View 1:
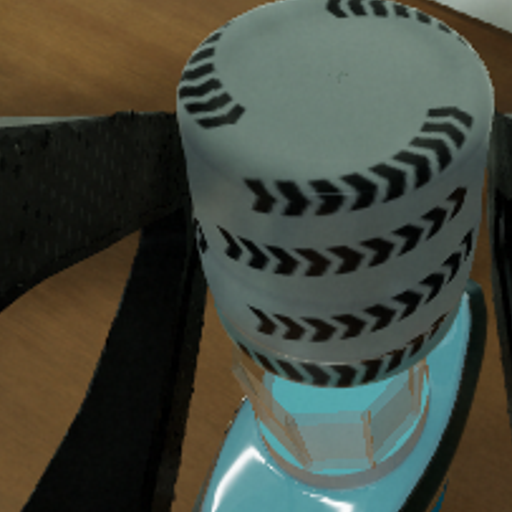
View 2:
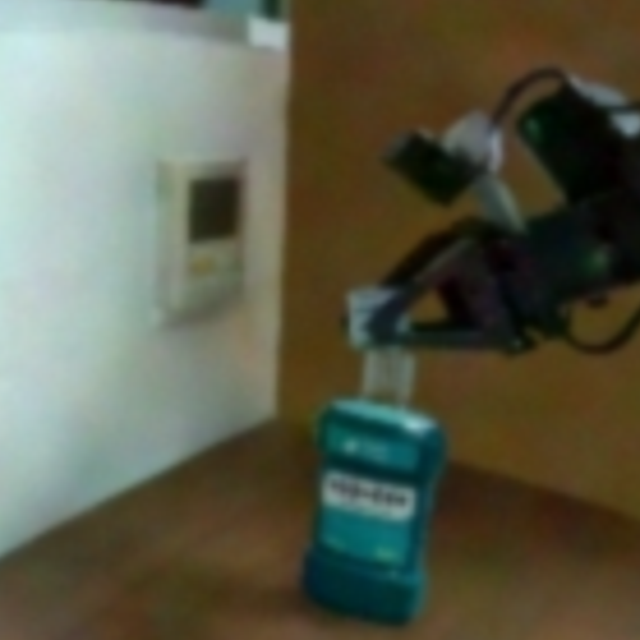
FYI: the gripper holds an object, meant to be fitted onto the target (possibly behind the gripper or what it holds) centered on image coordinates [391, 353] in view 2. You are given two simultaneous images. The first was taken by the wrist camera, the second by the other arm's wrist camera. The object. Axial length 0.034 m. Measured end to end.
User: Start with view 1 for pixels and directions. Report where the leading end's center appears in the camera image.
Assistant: (340, 276)
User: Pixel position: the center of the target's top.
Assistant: (329, 327)
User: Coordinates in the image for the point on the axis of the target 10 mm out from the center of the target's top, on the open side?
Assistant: (322, 294)
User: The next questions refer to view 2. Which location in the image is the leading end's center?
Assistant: (381, 346)
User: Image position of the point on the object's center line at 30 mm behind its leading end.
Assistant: (377, 297)
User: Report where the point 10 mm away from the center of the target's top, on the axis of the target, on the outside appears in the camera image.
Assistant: (392, 337)
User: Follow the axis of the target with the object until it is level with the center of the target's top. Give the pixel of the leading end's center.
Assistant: (380, 352)
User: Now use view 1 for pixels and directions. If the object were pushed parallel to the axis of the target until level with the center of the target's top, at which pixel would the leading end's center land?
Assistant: (342, 287)
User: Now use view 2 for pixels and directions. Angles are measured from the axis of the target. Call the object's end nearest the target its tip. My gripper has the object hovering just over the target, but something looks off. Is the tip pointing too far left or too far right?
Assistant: Too far right.
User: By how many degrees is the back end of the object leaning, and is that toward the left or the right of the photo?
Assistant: 9.4°, toward the left.
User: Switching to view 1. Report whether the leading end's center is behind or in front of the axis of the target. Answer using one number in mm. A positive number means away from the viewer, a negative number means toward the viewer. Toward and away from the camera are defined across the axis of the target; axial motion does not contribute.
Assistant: +5
